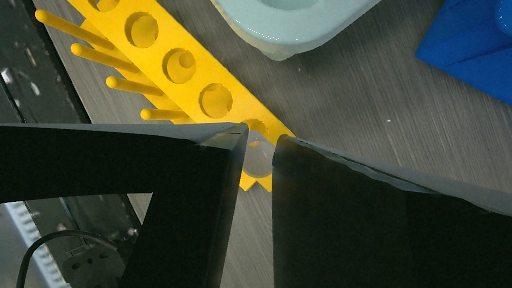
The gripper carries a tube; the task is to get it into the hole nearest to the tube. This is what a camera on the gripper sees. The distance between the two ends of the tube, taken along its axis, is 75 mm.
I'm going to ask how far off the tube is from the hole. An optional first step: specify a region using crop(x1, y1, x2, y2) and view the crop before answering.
crop(190, 80, 290, 180)
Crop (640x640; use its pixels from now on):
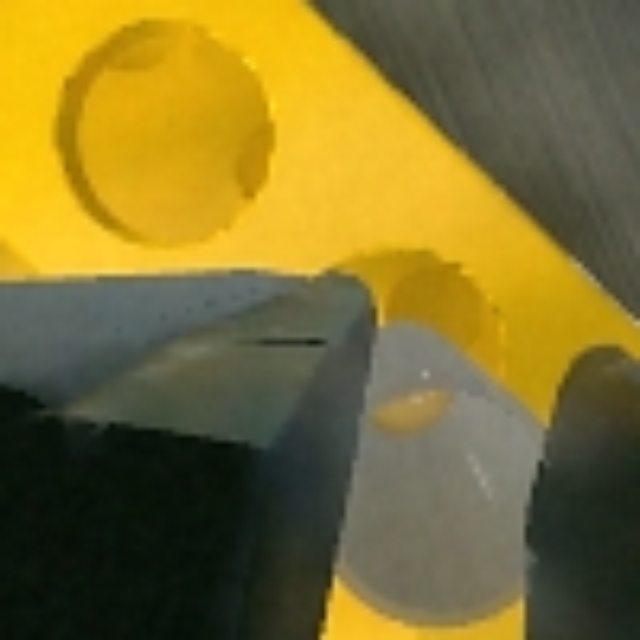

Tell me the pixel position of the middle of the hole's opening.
(396, 357)

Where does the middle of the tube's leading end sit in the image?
(403, 378)

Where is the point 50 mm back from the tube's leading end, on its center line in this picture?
(421, 438)

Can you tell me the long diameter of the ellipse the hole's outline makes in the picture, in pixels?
217 px

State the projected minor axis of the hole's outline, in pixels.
214 px

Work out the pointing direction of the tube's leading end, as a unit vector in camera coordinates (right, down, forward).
[-0.04, -0.10, 0.99]

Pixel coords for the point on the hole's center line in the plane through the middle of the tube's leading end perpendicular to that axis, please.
(393, 360)

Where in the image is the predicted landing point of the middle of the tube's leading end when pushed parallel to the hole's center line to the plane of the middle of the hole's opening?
(405, 374)

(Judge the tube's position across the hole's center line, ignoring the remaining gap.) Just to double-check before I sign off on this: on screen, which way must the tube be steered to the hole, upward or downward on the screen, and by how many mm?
Upward, 2 mm

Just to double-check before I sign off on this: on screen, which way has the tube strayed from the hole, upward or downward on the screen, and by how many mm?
Downward, 2 mm
